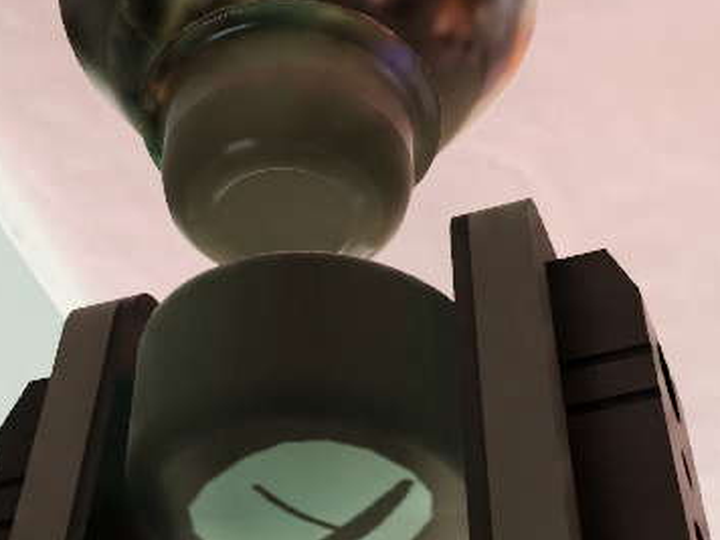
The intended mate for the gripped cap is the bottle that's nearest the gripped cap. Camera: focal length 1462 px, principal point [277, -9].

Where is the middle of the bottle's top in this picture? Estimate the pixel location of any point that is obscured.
[283, 219]

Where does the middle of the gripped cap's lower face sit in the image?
[315, 355]

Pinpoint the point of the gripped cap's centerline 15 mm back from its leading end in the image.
[308, 512]

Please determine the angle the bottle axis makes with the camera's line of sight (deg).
45 degrees

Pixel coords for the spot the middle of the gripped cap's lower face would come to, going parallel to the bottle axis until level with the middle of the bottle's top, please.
[326, 176]

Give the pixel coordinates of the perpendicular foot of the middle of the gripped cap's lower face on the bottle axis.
[266, 399]

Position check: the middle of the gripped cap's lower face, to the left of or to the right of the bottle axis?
right

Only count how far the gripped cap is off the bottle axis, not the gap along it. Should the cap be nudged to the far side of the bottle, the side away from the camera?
Yes

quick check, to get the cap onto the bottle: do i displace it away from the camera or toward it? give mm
away from the camera, 6.3 mm

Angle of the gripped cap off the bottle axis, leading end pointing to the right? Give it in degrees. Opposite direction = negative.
-1

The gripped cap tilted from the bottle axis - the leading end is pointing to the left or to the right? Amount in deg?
left, 1 degree

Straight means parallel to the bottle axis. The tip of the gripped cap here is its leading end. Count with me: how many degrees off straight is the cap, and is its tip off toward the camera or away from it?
2 degrees, toward the camera.
